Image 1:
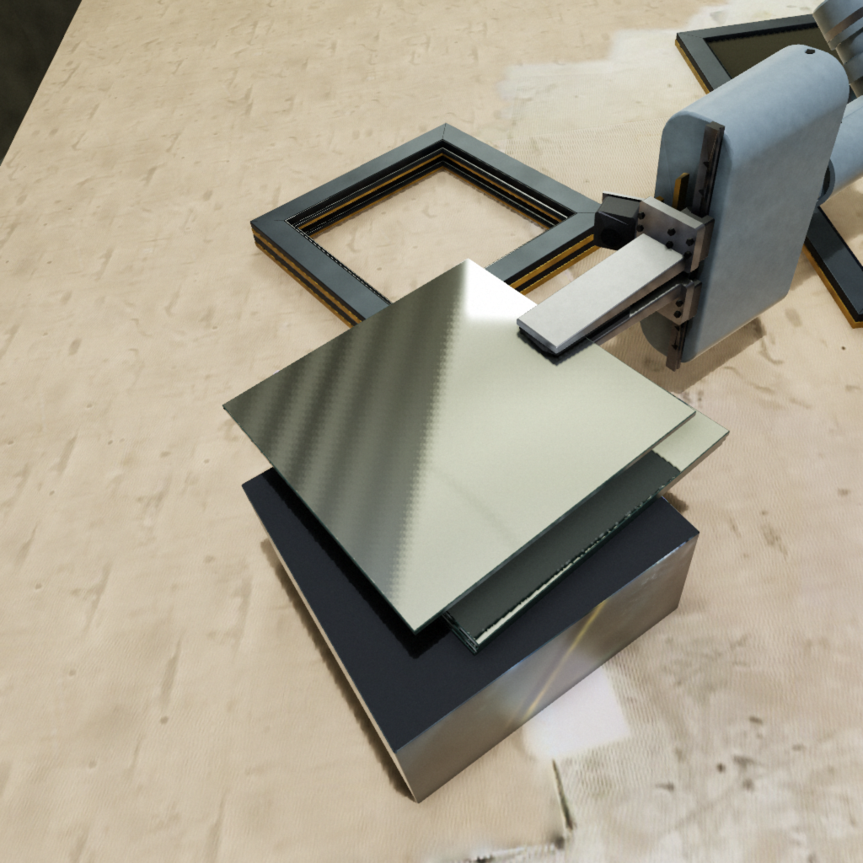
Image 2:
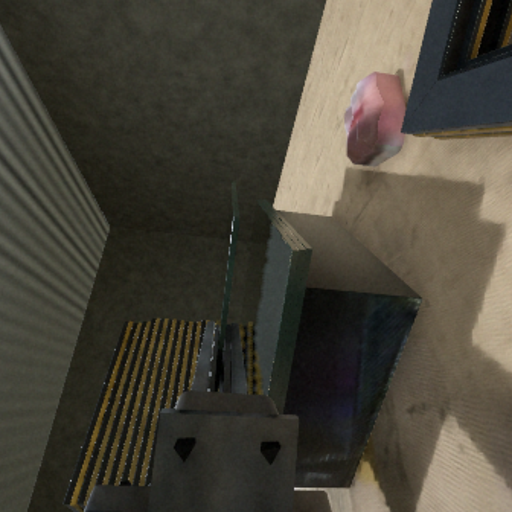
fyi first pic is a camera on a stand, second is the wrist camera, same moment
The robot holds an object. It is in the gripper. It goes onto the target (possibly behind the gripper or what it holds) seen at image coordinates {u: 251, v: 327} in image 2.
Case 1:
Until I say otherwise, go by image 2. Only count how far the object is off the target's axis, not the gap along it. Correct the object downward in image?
Yes
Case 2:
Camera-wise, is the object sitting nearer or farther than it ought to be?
farther
